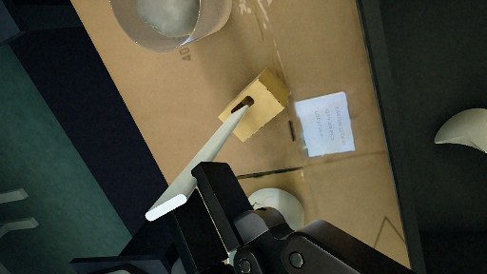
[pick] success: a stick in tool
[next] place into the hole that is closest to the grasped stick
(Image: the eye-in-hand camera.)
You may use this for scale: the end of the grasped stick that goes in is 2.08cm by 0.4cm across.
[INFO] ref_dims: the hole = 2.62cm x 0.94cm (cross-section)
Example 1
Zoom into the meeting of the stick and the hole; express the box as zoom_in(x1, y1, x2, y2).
zoom_in(190, 70, 290, 170)
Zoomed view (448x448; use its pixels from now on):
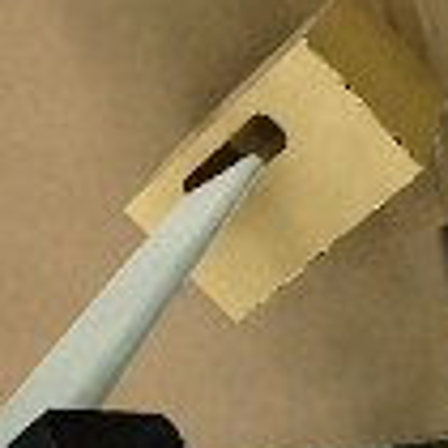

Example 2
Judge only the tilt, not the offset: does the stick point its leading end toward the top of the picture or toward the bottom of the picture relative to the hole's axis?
down

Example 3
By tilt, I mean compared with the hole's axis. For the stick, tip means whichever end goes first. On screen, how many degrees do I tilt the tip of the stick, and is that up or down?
6.7°, up

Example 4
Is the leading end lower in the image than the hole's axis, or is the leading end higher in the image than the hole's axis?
lower

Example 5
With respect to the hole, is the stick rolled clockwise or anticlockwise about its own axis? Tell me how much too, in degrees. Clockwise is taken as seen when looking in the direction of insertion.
10.7 degrees clockwise

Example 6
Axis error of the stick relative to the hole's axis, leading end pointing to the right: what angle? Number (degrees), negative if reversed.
-4.2

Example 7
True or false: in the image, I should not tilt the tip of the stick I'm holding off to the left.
True
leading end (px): (220, 185)
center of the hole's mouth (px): (234, 163)
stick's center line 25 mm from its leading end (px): (195, 218)
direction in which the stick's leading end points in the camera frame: [0.17, -0.33, 0.93]
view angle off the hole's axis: 24.4 degrees
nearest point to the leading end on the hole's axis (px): (229, 170)
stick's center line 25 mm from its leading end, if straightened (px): (185, 232)
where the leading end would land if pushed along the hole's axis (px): (225, 178)
